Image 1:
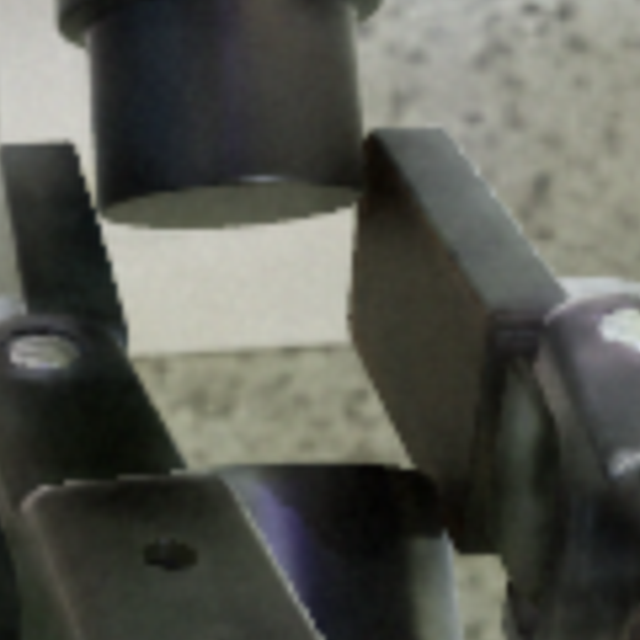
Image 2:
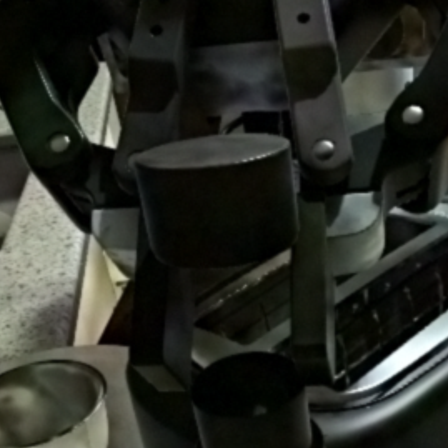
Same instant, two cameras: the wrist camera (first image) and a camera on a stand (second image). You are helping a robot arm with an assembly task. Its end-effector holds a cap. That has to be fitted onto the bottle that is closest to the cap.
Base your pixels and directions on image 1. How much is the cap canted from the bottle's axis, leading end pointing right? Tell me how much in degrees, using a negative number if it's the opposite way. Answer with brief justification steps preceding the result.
Leading end at (255, 490)
10 mm back along its center line: (265, 612)
If it were straight, that would be at (264, 613)
The difference has a component of 1.7 px right
At about 12.43 px/mm, that's 1.7 / 12.43 = 0.1 mm
Its rear end leans asin(0.1 / 10) = 1° that way, so its leading end points left
Answer: -1
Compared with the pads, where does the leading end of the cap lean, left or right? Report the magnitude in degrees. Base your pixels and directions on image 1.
Hard to tell from this view: somewhere between 28° left and 5° right. A closer look or another angle would help.
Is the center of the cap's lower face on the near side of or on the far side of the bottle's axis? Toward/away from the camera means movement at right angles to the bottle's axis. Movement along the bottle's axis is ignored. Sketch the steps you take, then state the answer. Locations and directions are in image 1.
Image 1: leading end at (255, 490), bottle at (230, 208)
Image 2: leading end at (226, 245), bottle at (246, 382)
Let g be the gap along the axis, d the offset away from image 1's camera, and s the offset to the right in image 1
s ≈ 0.4 mm
In image 1 it looks 23.7 mm out along the axis: 0.99 g + 0.17 d = 23.7
In image 2 it looks 28.3 mm out along the axis: 0.82 g - 0.57 d - 0.03 s = 28.3
Solving: g = 26.0 mm, d = -12.2 mm
Answer: near side
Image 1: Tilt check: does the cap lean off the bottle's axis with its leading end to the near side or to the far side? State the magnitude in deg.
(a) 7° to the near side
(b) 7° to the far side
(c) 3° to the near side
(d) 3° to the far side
b
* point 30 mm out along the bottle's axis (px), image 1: (254, 538)
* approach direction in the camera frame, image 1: [-0.04, -0.99, 0.17]
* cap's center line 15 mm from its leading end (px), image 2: (215, 170)
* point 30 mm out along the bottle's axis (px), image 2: (223, 253)
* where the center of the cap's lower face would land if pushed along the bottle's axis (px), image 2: (245, 351)
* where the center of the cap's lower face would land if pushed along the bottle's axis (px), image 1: (233, 184)
